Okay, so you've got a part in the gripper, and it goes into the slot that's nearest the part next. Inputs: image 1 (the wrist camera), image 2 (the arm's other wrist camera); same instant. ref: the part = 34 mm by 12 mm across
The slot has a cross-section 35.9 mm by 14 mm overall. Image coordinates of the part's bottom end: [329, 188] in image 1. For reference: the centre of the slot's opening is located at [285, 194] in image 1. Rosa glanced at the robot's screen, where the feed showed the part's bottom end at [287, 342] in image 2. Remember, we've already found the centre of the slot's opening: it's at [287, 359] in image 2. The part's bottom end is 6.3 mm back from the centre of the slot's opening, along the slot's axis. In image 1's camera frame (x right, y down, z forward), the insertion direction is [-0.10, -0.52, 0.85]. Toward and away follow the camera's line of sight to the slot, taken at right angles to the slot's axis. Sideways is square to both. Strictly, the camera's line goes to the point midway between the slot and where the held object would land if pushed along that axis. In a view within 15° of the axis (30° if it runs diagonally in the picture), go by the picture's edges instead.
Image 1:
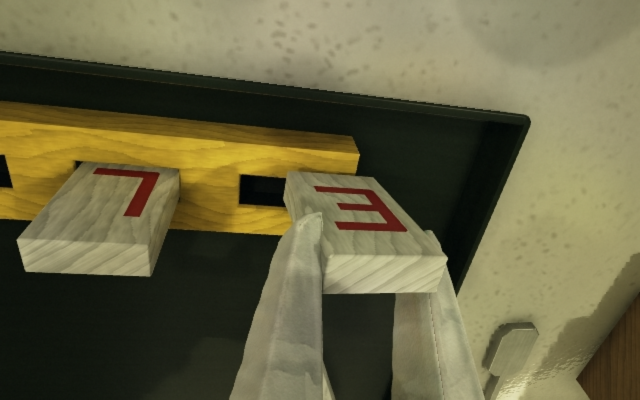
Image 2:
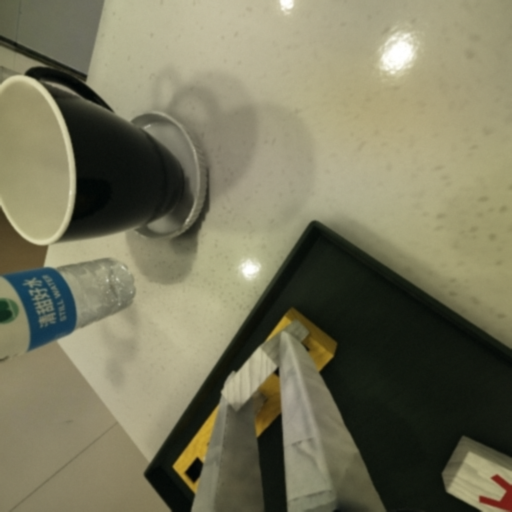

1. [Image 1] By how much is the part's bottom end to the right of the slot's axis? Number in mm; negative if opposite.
16.8
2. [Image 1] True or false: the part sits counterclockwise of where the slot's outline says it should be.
False.
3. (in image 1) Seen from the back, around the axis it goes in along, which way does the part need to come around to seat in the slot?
Counterclockwise
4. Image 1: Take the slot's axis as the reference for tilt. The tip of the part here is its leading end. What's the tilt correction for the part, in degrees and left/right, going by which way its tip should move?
9° right
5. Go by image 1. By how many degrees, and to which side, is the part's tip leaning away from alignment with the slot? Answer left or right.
9 degrees, left
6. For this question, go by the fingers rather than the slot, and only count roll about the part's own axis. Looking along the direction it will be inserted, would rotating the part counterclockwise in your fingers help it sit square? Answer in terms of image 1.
No
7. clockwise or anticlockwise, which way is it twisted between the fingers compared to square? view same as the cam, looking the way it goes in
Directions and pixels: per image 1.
anticlockwise
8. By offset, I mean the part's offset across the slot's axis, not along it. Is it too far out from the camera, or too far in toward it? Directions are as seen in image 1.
Too far in toward the camera, 3.6 mm.
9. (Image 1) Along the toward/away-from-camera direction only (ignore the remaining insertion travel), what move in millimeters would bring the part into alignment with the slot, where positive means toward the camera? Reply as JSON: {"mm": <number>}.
{"mm": -3.6}
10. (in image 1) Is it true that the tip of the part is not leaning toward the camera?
Yes
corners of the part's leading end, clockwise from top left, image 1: [287, 169], [374, 176], [367, 204], [282, 200]
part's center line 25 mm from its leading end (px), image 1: [349, 219]
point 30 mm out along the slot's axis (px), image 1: [288, 240]
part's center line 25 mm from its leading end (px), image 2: [272, 356]
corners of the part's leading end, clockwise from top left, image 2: [296, 318], [310, 331], [278, 366], [266, 352]
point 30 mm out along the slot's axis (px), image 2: [271, 387]
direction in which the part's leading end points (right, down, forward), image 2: [0.45, 0.00, 0.89]
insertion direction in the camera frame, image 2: [0.43, -0.17, 0.88]
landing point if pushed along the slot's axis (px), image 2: [290, 338]
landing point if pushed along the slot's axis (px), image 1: [327, 180]
